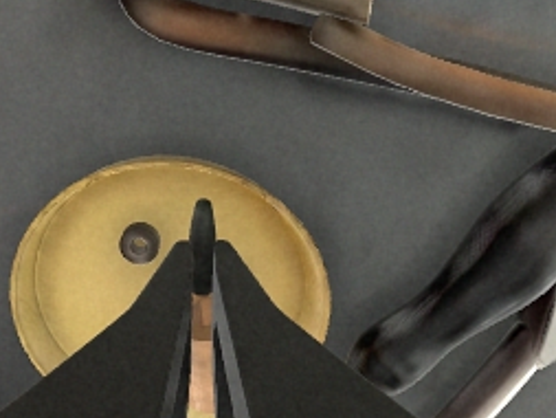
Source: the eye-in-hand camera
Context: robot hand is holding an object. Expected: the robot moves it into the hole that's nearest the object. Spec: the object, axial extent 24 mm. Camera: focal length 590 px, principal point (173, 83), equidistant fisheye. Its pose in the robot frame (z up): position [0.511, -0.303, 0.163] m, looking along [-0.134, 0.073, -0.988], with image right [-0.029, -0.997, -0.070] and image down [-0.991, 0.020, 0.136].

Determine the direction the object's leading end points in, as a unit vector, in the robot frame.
[-0.93, 0.03, -0.38]
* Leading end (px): (202, 288)
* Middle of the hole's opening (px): (208, 311)

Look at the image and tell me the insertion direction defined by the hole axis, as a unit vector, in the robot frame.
[-0.97, -0.07, -0.24]
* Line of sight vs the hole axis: 46°
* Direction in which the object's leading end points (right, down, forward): [0.03, 0.87, 0.50]

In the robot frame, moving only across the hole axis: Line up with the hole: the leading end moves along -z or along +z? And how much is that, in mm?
-z, 3.1 mm

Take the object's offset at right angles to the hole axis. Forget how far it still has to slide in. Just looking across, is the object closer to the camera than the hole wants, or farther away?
closer

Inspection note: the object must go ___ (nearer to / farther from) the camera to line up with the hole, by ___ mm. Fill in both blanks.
Farther from, 3.1 mm
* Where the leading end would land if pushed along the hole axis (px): (206, 322)

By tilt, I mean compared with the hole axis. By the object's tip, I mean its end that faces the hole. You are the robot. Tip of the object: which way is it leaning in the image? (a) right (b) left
b

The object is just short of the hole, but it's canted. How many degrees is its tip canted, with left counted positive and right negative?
+5°

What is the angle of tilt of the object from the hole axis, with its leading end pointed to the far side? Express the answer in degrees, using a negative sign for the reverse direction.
9

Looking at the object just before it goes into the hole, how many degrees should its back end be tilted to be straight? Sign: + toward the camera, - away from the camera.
-9°
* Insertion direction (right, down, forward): [0.12, 0.92, 0.36]
